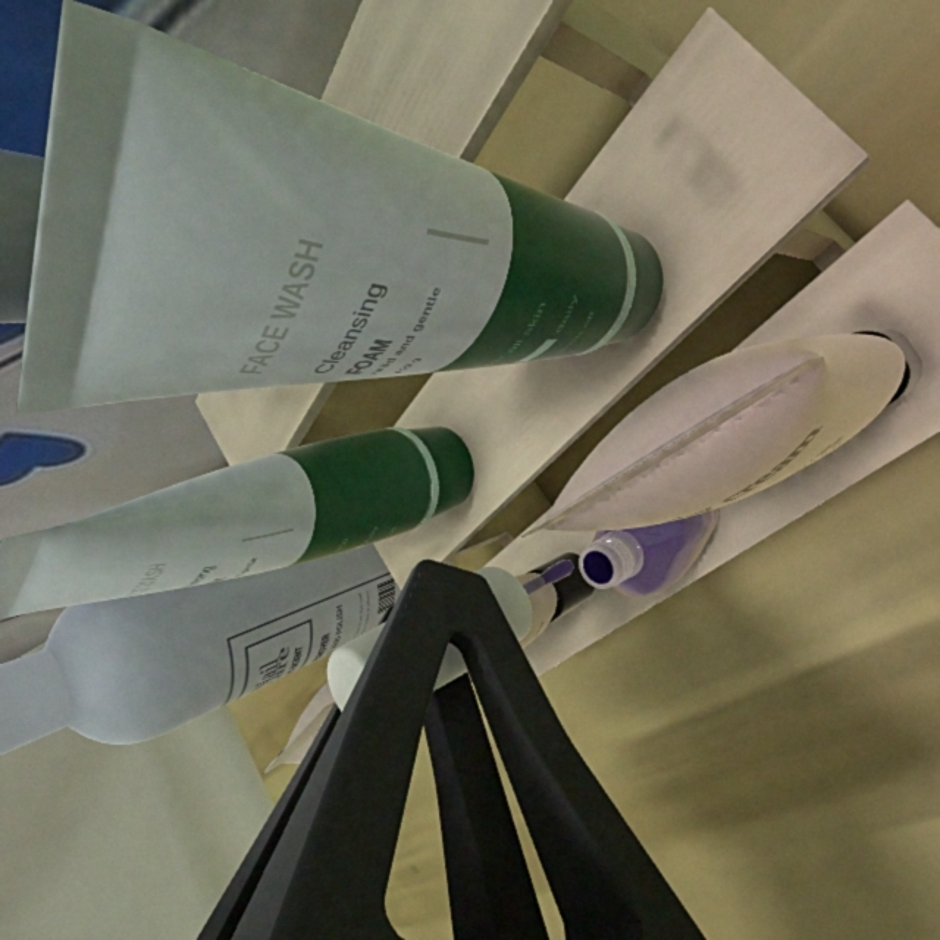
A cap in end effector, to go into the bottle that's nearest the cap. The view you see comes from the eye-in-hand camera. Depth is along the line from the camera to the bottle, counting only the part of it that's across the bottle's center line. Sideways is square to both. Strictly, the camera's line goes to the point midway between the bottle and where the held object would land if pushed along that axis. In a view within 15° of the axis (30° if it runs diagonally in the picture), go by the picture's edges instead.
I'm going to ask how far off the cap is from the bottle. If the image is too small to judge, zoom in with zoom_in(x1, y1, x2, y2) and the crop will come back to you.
zoom_in(490, 470, 640, 620)
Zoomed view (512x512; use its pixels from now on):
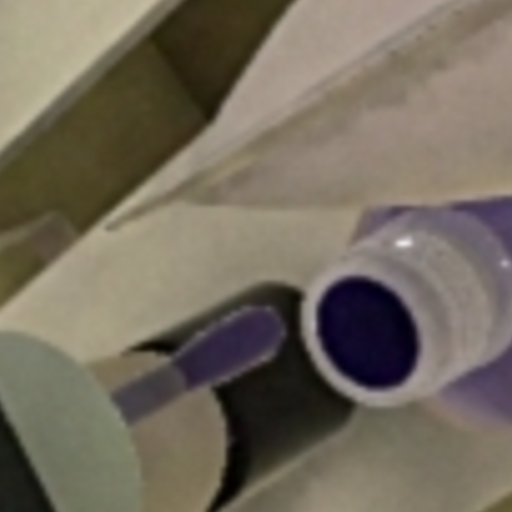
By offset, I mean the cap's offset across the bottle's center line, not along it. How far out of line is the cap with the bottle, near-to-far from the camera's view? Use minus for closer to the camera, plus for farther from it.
-3 mm
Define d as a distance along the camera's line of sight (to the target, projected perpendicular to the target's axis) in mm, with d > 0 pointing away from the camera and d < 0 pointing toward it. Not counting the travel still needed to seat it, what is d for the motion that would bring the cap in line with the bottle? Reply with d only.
3
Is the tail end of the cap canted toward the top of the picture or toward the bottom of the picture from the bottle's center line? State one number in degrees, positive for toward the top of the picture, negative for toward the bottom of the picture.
0
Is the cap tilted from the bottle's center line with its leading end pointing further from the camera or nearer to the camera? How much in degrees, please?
0°
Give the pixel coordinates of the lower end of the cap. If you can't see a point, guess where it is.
(267, 326)
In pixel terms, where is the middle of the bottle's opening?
(365, 333)
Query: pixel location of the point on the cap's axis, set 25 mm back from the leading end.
(58, 444)
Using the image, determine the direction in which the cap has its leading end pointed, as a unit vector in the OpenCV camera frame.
[0.65, -0.19, 0.73]
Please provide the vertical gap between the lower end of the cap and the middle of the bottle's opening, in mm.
14 mm
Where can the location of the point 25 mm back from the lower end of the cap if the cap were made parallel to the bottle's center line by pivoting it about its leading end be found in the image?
(57, 442)
